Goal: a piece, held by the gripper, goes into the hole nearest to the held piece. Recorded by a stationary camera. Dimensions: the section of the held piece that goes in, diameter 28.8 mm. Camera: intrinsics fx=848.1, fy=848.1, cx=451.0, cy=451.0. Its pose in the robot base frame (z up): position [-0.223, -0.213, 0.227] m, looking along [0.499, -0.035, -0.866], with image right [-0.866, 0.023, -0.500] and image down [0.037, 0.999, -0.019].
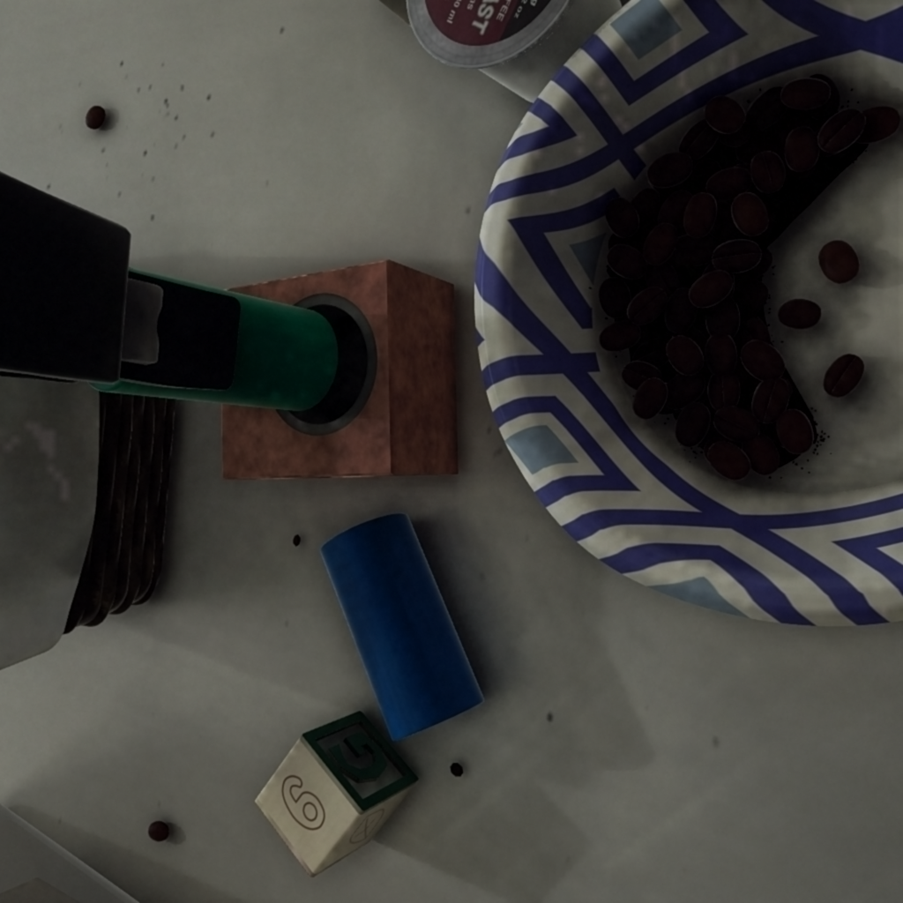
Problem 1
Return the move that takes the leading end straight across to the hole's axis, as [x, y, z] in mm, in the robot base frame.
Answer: [-2.5, 0.9, 0.0]

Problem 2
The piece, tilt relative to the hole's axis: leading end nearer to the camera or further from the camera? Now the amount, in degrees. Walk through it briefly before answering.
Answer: If it were straight, the piece would be seen about 41° from end-on
It's seen about 47° from end-on
Its rear end leans 47 - 41 = 6° further from the camera, so its leading end points nearer to the camera
=> 6° nearer

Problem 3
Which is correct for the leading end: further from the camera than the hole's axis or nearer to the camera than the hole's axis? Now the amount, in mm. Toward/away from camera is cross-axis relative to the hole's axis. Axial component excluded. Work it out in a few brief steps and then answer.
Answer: Leading end at [302, 360], hole at [318, 364]
Gap along the axis ≈ 4.3 mm
Pushed straight in, it lands at [312, 362]
Its miss has a component of 7.1 px further from the camera
Scale that way ≈ 2.72 px/mm
Offset = 7.1 / 2.72 = 2.6 mm
=> 2.6 mm further

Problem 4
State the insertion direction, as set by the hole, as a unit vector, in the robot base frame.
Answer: [0.00, 0.00, -1.00]

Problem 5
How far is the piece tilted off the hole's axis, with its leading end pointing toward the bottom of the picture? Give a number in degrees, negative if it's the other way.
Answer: 0

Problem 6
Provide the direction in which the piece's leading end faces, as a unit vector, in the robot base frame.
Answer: [-0.11, 0.03, -0.99]
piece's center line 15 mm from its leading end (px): [261, 353]
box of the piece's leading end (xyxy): [268, 309, 338, 411]
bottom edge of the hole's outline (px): [309, 423]
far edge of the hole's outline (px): [274, 356]
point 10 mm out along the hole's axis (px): [295, 360]
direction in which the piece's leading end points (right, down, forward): [0.59, 0.04, 0.80]
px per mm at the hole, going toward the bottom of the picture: 3.5
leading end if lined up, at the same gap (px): [309, 362]
